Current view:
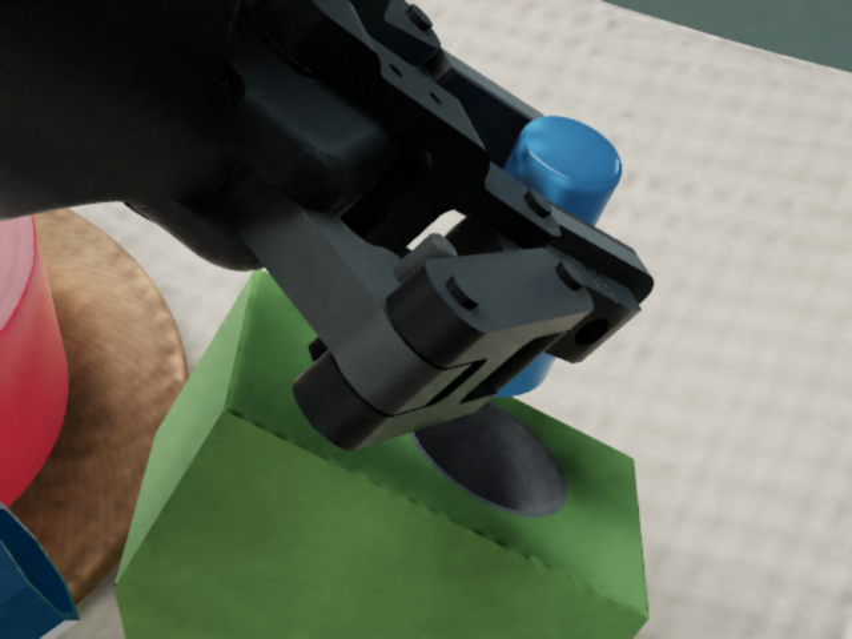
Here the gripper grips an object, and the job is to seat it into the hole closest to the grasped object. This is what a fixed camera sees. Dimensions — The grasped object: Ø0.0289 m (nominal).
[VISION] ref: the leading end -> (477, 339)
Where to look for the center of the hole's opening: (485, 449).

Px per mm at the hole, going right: 5.5
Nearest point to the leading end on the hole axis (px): (522, 396)
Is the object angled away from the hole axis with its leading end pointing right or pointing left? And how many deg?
Right, 5°
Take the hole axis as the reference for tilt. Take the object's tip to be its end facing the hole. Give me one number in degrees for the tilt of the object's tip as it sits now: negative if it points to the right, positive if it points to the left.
-5°
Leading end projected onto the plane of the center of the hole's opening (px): (441, 391)
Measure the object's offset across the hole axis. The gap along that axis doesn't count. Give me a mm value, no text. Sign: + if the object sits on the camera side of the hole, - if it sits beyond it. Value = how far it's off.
-9
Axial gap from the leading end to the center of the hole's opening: 13 mm
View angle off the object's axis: 50°
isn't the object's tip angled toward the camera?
no
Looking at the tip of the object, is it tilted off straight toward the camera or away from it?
Away
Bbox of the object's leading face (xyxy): [403, 283, 551, 397]
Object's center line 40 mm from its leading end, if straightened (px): (592, 169)
